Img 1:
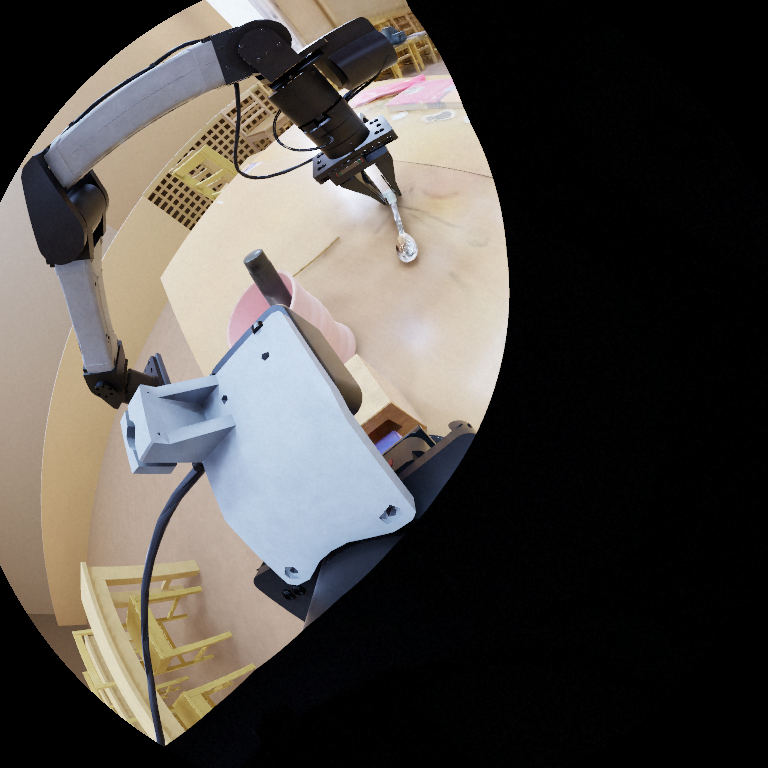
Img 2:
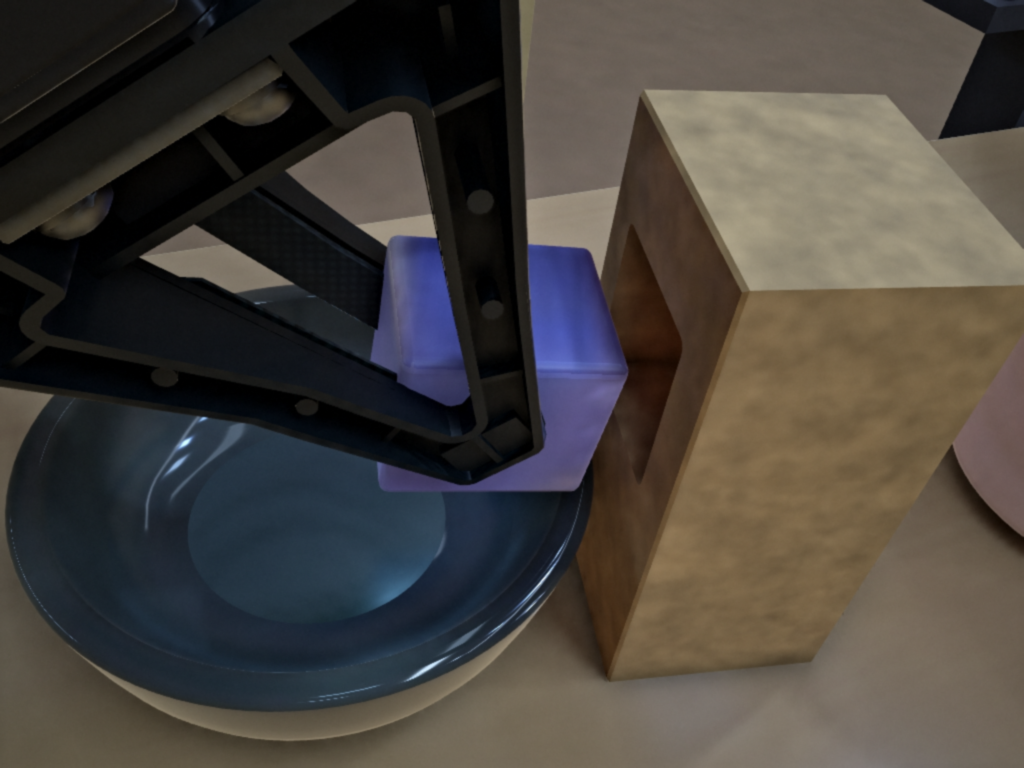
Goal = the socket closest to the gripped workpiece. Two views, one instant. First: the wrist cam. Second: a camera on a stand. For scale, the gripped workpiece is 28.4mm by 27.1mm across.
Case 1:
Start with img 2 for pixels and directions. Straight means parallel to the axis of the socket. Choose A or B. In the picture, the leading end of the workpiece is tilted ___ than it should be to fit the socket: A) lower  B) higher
A
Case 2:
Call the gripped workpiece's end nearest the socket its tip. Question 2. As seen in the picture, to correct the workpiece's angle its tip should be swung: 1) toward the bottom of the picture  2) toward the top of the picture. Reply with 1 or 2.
2
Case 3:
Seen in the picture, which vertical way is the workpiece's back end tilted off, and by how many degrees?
Up, 4°
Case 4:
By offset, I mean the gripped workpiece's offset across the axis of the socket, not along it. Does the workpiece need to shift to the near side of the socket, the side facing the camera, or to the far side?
near
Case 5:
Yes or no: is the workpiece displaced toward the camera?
No
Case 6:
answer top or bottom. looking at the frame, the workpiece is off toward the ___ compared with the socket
bottom
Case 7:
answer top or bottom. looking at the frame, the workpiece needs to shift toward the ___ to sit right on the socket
top
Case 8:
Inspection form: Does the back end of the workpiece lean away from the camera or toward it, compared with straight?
The back end leans 4° toward the camera.
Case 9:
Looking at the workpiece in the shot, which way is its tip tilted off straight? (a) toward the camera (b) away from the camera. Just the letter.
b
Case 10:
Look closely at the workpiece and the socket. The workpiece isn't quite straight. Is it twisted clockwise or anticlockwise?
clockwise
